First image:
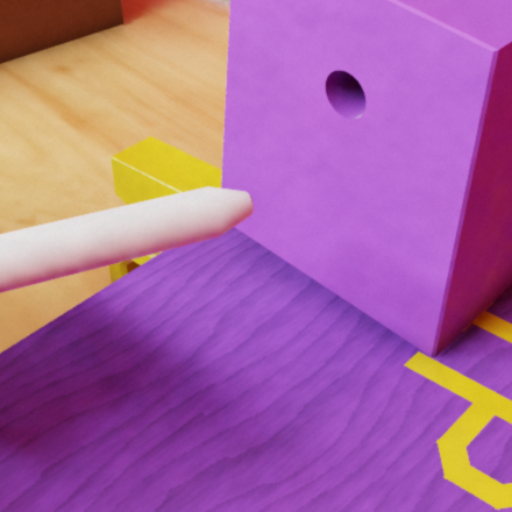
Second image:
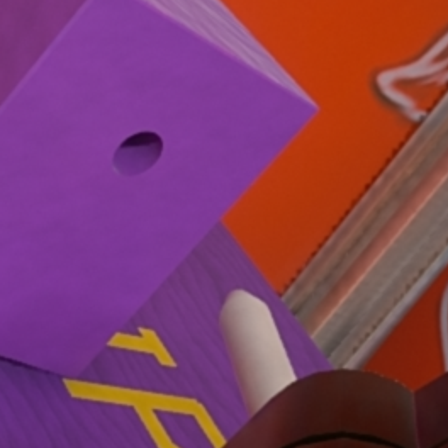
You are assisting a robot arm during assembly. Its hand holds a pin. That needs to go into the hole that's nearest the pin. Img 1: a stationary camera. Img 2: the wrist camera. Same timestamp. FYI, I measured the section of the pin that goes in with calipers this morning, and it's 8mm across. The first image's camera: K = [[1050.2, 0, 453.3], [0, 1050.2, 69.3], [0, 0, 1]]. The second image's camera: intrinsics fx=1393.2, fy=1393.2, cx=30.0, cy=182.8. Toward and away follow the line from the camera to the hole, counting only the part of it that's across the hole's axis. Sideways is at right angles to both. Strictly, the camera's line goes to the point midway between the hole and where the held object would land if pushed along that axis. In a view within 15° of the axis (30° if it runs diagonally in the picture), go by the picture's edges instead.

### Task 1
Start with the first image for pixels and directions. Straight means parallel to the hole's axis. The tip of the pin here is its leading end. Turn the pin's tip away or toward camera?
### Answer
away
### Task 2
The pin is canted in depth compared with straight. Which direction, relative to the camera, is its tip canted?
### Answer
Toward the camera
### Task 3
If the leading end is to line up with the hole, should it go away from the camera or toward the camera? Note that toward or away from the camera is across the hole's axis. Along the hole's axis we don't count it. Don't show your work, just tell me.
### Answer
away
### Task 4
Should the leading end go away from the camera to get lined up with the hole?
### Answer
yes
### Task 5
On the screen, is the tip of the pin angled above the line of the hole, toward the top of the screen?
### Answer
No
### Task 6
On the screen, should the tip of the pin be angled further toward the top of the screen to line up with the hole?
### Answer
Yes
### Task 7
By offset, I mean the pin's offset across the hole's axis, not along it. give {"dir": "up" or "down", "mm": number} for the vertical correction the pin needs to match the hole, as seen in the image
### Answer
{"dir": "up", "mm": 7.2}
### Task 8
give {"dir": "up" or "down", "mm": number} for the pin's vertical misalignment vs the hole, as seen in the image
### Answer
{"dir": "down", "mm": 7.2}
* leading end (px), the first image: [250, 202]
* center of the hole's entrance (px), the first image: [345, 94]
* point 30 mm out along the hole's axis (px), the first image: [223, 165]
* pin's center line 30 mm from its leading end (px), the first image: [51, 251]
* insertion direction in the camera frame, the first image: [0.57, -0.36, 0.74]
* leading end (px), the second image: [237, 299]
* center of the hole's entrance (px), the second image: [137, 154]
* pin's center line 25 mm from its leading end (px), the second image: [270, 390]
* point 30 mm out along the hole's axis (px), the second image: [223, 270]
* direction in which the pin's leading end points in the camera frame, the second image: [-0.05, -0.44, 0.89]
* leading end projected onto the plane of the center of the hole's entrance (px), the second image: [150, 180]
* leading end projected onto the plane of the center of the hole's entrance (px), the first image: [372, 125]
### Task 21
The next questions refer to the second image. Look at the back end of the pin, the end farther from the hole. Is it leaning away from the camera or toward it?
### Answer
Toward it
